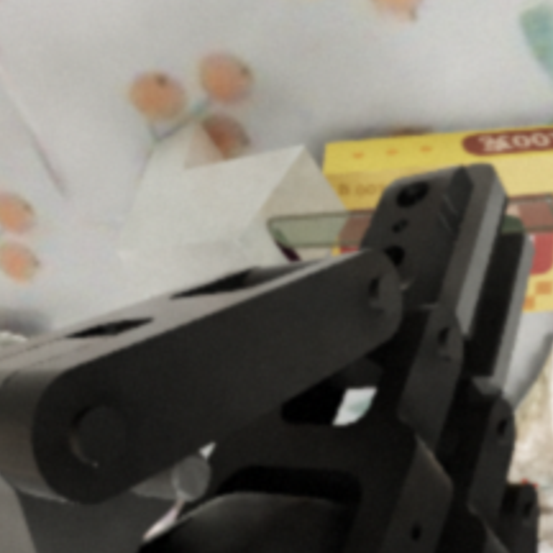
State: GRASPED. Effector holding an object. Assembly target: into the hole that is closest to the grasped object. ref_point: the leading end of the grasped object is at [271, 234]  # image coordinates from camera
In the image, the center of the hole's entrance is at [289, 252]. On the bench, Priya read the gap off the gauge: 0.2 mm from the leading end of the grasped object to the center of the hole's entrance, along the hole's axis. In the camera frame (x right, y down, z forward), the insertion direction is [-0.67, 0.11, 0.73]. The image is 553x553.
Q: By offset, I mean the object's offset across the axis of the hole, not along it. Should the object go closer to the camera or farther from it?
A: Farther
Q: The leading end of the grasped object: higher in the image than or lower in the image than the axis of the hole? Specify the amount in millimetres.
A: Higher, 4.7 mm
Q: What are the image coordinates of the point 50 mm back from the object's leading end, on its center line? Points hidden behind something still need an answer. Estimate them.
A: [450, 218]
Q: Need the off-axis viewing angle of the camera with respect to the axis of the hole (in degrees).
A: 46 degrees
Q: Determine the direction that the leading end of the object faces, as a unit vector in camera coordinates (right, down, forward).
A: [-0.68, 0.09, 0.72]
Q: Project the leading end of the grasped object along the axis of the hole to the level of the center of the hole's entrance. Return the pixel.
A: [270, 234]
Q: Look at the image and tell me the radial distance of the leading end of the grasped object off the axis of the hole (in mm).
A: 7.5 mm
